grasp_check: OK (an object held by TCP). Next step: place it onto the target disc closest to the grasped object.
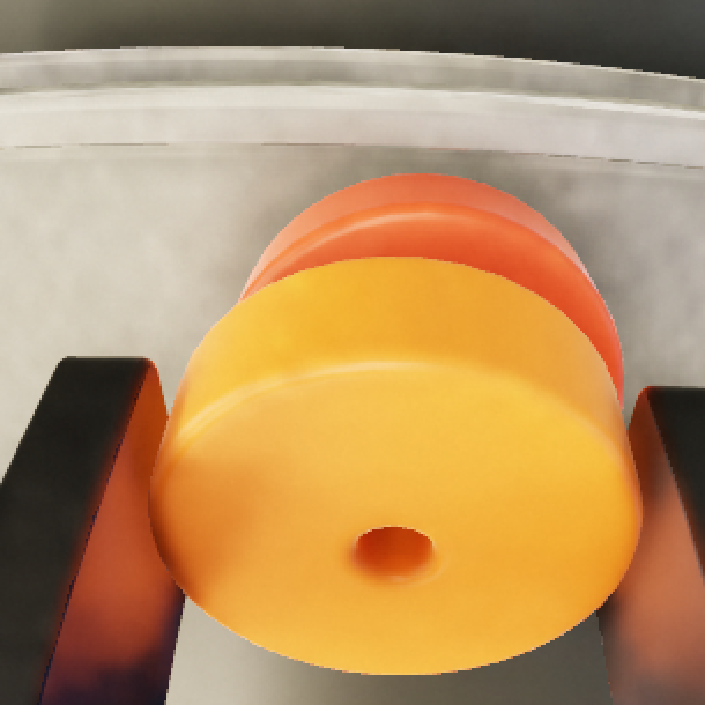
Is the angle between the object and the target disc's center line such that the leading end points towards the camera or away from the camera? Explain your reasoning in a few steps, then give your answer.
Leading end at (397, 438)
10 mm back along its center line: (394, 540)
If it were straight, that would be at (394, 517)
The difference has a component of 26.3 px away from the camera
At about 11.66 px/mm, that's 26.3 / 11.66 = 2.3 mm
Its tail end leans asin(2.3 / 10) = 13° that way, so its leading end points towards the camera
So: Towards
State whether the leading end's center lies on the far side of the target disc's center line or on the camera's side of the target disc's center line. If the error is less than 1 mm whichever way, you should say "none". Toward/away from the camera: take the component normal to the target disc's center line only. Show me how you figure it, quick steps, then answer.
Leading end at (397, 438), target disc at (421, 411)
Gap along the axis ≈ 3.9 mm
Pushed straight on, it lands at (398, 413)
Its miss has a component of 2.8 px away from the camera
Scale that way ≈ 10.76 px/mm
Offset = 2.8 / 10.76 = 0.3 mm
So: none
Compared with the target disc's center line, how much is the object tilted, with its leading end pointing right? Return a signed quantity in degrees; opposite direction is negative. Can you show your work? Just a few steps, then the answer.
Leading end at (397, 438)
10 mm back along its center line: (394, 540)
If it were straight, that would be at (394, 517)
The difference has a component of 0.4 px left
At about 14.8 px/mm, that's 0.4 / 14.8 = 0.0 mm
Its tail end leans asin(0.0 / 10) = 0° that way
So: 0
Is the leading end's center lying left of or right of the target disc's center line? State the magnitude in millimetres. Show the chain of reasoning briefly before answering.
Leading end at (397, 438), target disc at (421, 411)
Gap along the axis ≈ 3.9 mm
Pushed straight on, it lands at (398, 413)
Its miss has a component of 23.4 px left
Scale that way ≈ 12.38 px/mm
Offset = 23.4 / 12.38 = 1.9 mm
So: Left, 1.9 mm
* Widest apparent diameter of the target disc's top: 413 px
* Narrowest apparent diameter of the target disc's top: 361 px
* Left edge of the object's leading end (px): (181, 435)
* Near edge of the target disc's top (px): (424, 205)
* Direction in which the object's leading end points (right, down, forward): [-0.01, -0.64, 0.77]
